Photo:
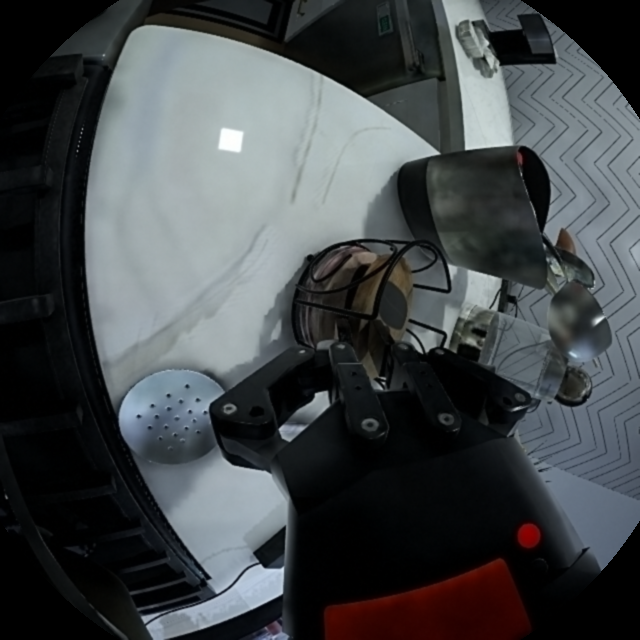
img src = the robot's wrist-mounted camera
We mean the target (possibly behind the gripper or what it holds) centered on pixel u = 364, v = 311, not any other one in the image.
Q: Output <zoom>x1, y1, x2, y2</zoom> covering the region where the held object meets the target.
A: <zoom>290, 220, 500, 430</zoom>
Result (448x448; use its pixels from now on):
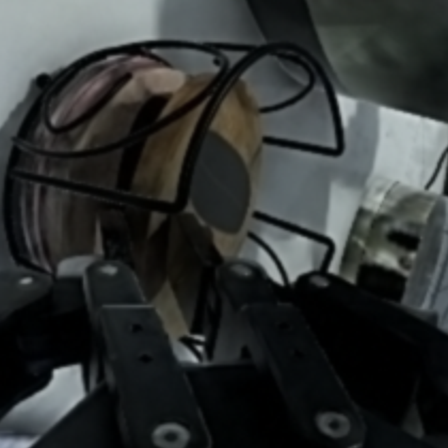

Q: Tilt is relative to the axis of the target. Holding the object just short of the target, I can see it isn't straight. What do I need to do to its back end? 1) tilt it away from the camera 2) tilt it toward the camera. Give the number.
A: 2

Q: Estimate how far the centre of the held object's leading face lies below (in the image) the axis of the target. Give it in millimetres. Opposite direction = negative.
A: 0.1

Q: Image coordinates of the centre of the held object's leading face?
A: (191, 205)

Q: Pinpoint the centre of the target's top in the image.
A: (159, 195)

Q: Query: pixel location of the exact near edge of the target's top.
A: (69, 168)

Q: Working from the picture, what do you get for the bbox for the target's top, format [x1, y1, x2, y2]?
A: [62, 68, 229, 313]

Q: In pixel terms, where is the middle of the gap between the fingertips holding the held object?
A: (142, 241)

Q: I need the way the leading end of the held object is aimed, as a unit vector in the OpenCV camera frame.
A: [-0.78, -0.26, 0.58]

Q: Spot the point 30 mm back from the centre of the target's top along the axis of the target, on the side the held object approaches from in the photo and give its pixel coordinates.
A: (221, 215)

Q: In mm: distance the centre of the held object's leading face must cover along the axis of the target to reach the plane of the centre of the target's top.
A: 15.8 mm

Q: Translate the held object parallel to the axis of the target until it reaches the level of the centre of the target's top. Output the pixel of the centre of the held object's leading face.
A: (159, 196)

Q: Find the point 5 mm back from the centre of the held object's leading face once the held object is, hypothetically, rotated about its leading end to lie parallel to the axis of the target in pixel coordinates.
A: (202, 209)
